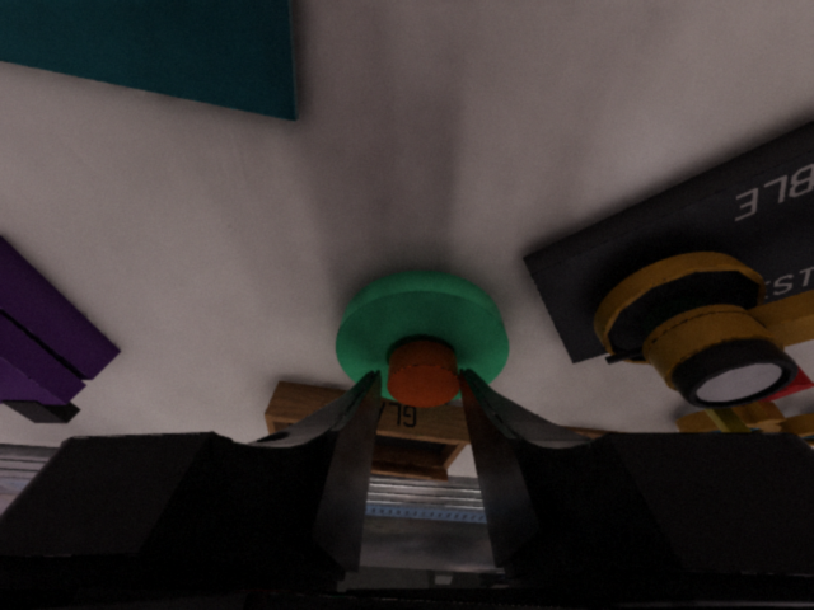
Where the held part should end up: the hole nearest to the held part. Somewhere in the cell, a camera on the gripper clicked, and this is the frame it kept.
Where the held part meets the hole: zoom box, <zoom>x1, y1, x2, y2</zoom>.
<zoom>350, 290, 490, 430</zoom>
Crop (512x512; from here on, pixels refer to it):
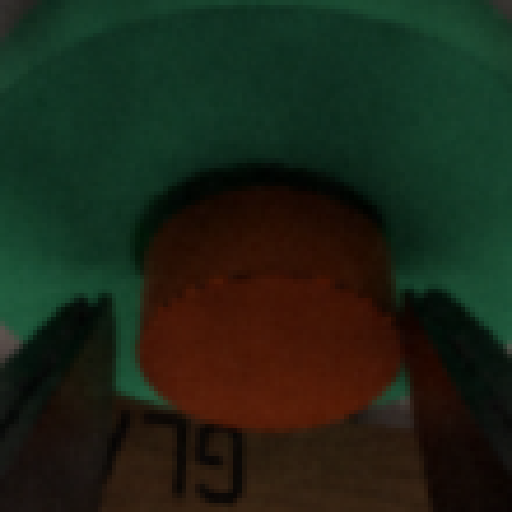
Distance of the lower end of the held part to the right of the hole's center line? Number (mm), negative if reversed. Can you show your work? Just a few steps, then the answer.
Leading end at [267, 271], hole at [260, 253]
Gap along the axis ≈ 0.7 mm
Pushed straight in, it lands at [267, 267]
Its miss has a component of 6.8 px to the right
Scale that way ≈ 6.9 px/mm
Offset = 6.8 / 6.9 = 1.0 mm
Answer: 1.0
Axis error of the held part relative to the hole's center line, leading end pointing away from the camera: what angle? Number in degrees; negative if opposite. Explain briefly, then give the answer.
Leading end at [267, 271]
10 mm back along its center line: [269, 328]
If it were straight, that would be at [267, 329]
The difference has a component of 0.8 px nearer to the camera
At about 4.26 px/mm, that's 0.8 / 4.26 = 0.2 mm
Its tail end leans asin(0.2 / 10) = 1° that way, so its leading end points further from the camera
Answer: 1
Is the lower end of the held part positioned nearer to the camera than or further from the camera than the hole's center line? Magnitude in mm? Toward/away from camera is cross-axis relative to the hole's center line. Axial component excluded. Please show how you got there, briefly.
Leading end at [267, 271], hole at [260, 253]
Gap along the axis ≈ 0.7 mm
Pushed straight in, it lands at [267, 267]
Its miss has a component of 13.9 px further from the camera
Scale that way ≈ 4.35 px/mm
Offset = 13.9 / 4.35 = 3.2 mm
Answer: further, 3.2 mm
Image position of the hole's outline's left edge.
[131, 252]
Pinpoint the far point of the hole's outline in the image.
[261, 329]
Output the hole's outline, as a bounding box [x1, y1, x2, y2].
[131, 164, 391, 329]
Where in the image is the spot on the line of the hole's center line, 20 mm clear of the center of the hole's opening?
[260, 375]
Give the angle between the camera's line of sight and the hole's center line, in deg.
51 degrees
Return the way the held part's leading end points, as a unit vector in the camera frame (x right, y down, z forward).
[0.02, -0.64, 0.77]
